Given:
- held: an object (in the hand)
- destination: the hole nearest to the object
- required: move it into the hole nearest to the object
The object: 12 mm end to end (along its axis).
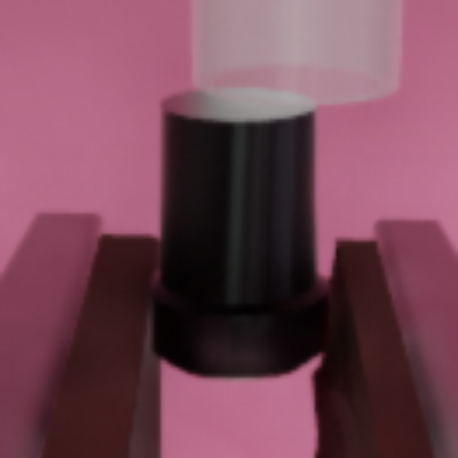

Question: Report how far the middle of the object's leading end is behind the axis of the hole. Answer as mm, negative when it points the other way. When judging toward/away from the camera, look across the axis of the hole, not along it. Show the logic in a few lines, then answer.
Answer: Leading end at [238, 103], hole at [295, 83]
Gap along the axis ≈ 0.4 mm
Pushed straight in, it lands at [238, 95]
Its miss has a component of 13.1 px toward the viewer
Scale that way ≈ 4.53 px/mm
Offset = 13.1 / 4.53 = 2.9 mm
So: -2.9
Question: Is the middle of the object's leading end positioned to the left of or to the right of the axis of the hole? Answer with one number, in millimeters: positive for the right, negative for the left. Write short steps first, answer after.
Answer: Leading end at [238, 103], hole at [295, 83]
Gap along the axis ≈ 0.4 mm
Pushed straight in, it lands at [238, 95]
Its miss has a component of 56.6 px to the left
Scale that way ≈ 22.04 px/mm
Offset = 56.6 / 22.04 = 2.6 mm
So: -2.6
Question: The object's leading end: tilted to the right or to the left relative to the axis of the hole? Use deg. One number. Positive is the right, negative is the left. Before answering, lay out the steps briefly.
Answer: Leading end at [238, 103]
10 mm back along its center line: [238, 314]
If it were straight, that would be at [237, 314]
The difference has a component of 0.8 px to the right
At about 21.24 px/mm, that's 0.8 / 21.24 = 0.0 mm
Its tail end leans asin(0.0 / 10) = 0° that way
So: 0
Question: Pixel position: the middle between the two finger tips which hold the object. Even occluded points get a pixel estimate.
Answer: [234, 418]
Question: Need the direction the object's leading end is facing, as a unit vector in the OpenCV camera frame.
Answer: [0.01, -0.93, -0.37]
